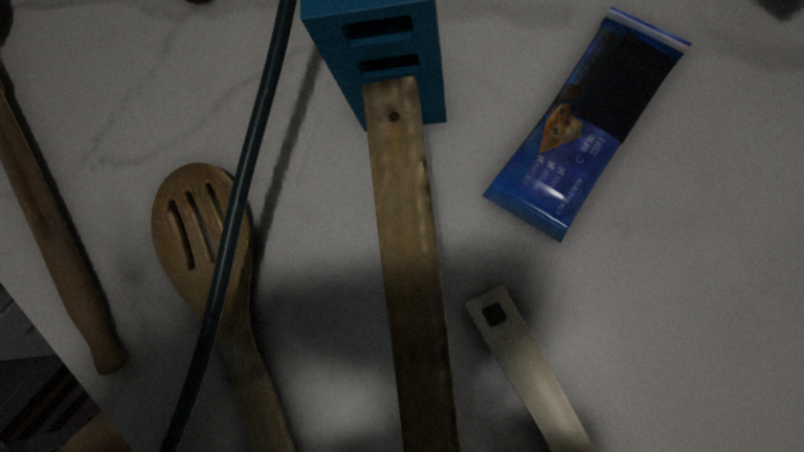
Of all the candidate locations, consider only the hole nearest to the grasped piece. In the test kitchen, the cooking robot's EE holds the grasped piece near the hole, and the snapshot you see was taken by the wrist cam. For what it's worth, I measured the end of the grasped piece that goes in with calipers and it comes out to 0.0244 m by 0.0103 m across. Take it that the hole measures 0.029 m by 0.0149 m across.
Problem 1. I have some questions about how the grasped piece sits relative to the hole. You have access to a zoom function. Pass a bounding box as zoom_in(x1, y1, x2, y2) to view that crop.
zoom_in(250, 0, 510, 260)
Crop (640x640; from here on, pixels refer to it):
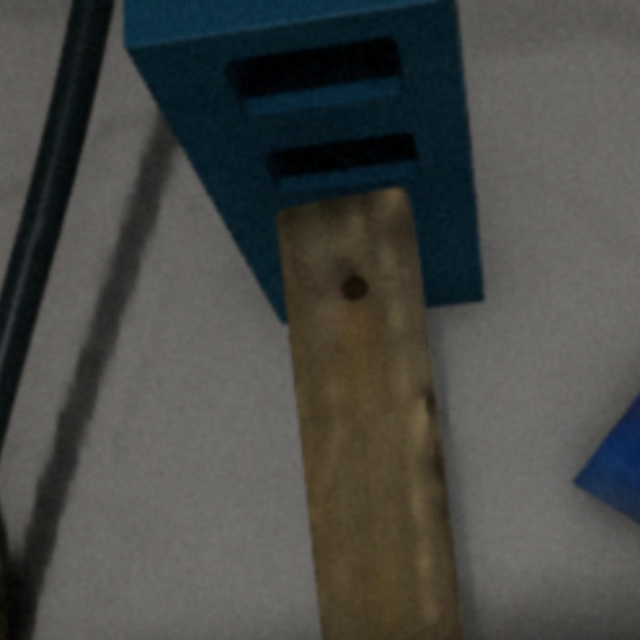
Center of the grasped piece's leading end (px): (343, 207)
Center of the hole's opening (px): (342, 164)
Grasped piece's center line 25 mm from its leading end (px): (358, 333)
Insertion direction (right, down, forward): [-0.05, -0.98, 0.20]
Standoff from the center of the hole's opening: 12.8 mm
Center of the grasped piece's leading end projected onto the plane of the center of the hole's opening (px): (340, 145)

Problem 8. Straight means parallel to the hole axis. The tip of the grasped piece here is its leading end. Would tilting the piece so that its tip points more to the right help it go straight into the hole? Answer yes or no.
yes

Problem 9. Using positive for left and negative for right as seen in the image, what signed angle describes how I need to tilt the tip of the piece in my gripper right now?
-3°

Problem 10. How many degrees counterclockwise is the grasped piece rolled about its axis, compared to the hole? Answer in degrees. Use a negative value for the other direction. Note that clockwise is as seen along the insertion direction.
1

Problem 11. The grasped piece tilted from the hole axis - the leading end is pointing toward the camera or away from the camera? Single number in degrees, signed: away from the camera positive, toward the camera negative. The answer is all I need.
1

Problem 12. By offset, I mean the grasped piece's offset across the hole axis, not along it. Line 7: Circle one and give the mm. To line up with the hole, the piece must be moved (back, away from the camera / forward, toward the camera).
Back, away from the camera, 6.2 mm
